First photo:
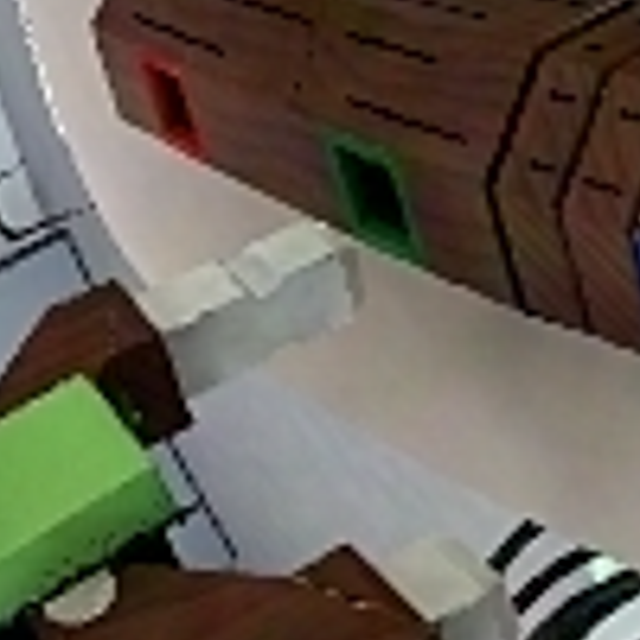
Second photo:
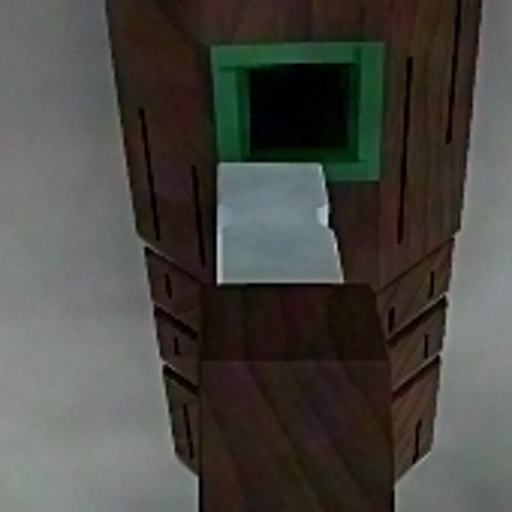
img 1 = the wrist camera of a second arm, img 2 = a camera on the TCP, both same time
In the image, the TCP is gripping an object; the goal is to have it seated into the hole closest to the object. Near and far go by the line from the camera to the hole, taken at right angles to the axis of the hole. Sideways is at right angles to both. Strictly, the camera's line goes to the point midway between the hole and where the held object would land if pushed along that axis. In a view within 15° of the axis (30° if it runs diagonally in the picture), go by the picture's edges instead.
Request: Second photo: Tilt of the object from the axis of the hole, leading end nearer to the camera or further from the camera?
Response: Further
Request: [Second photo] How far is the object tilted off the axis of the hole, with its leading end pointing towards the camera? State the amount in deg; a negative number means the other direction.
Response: -8
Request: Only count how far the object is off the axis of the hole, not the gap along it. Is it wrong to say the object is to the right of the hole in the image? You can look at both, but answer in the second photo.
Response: Yes
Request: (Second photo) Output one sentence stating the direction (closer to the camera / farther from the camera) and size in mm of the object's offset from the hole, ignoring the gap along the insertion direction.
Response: The object is 4.7 mm farther from the camera.
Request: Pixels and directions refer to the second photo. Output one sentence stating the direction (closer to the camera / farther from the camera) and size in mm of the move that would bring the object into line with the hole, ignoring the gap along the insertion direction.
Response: Move it 4.7 mm closer to the camera.
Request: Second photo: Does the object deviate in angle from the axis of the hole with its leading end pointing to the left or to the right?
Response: Left
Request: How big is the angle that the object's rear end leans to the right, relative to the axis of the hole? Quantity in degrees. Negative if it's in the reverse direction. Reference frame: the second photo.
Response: +2
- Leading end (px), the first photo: [348, 260]
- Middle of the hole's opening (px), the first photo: [373, 198]
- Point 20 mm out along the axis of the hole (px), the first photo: [274, 257]
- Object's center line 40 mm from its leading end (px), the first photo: [119, 367]
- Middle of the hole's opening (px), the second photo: [298, 115]
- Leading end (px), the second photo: [266, 194]
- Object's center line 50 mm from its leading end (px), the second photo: [293, 474]
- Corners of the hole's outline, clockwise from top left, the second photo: [239, 69], [355, 66], [353, 159], [244, 163]
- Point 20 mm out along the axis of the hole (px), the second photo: [304, 209]
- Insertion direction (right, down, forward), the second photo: [-0.04, -0.77, 0.63]
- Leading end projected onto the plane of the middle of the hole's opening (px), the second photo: [266, 147]
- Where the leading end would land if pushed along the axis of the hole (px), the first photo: [398, 230]
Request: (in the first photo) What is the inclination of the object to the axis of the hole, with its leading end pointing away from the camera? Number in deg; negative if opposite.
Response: -6
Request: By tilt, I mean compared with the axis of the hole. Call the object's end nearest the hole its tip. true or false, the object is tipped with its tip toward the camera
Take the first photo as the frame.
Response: true
